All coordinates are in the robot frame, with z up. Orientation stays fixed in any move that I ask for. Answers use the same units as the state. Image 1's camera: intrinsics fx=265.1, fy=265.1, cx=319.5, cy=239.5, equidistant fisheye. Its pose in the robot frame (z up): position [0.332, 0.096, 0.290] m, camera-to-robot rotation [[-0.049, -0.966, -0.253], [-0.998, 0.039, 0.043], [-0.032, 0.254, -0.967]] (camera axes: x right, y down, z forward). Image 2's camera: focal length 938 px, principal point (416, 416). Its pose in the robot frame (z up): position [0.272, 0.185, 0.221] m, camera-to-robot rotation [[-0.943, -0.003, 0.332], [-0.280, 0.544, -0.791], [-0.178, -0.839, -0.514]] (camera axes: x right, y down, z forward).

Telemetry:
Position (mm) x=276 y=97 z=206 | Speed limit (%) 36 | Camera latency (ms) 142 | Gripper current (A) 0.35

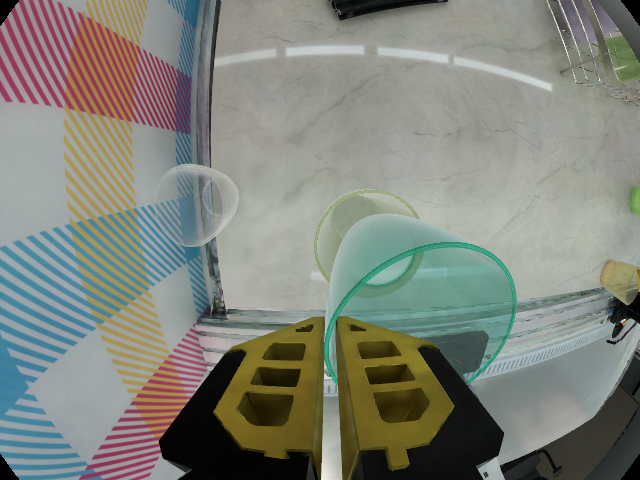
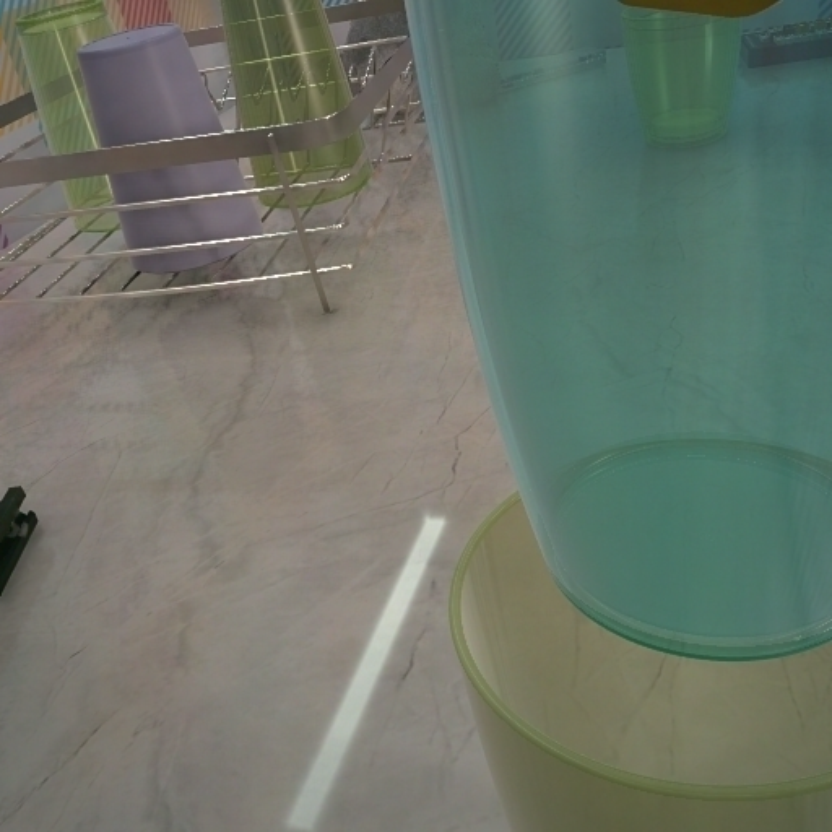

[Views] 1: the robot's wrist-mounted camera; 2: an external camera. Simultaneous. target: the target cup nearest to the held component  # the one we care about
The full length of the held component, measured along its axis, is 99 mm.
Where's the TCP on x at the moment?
276
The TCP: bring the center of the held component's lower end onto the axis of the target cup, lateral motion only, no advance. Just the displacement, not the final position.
x=2 y=5 z=0
